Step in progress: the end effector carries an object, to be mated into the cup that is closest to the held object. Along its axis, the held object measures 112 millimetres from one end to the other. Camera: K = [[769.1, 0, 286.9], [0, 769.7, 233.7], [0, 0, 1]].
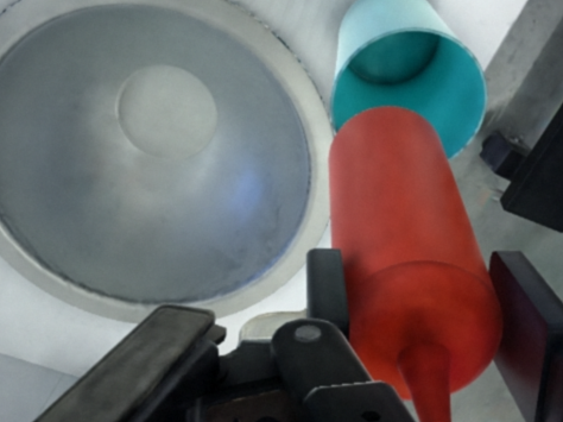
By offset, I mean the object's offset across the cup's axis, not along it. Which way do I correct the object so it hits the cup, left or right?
right

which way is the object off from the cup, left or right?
left

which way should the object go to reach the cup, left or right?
right

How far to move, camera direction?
7.5 mm toward the camera.
